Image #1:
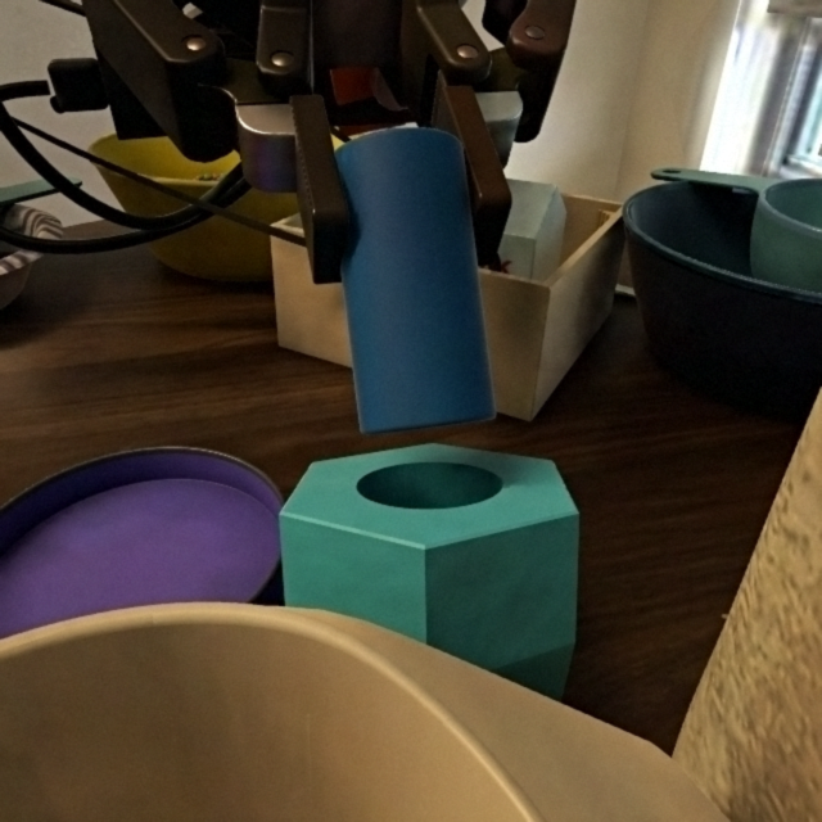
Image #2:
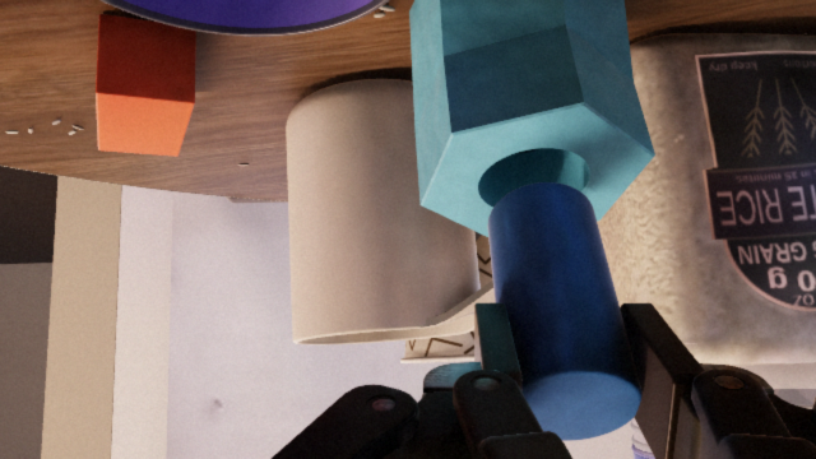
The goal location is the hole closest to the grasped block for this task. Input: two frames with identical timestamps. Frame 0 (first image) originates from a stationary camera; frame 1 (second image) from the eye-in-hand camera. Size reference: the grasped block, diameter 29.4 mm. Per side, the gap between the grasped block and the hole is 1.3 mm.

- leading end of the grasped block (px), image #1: [428, 426]
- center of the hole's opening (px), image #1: [429, 483]
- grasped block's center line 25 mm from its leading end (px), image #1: [414, 312]
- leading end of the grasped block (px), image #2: [540, 220]
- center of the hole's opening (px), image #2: [533, 182]
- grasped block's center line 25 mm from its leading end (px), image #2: [552, 288]
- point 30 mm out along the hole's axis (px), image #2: [549, 274]
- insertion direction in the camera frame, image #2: [-0.05, -0.85, 0.52]
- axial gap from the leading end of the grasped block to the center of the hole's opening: 12.8 mm
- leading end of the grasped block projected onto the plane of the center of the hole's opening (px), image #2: [533, 183]
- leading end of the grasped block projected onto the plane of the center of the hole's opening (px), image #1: [429, 483]
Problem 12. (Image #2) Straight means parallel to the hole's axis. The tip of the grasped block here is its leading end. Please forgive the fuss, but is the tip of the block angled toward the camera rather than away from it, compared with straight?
No
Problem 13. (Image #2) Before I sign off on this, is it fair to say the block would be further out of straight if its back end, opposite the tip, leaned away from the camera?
No
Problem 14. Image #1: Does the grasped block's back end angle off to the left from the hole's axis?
yes
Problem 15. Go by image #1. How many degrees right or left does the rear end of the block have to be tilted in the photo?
6.0° right.
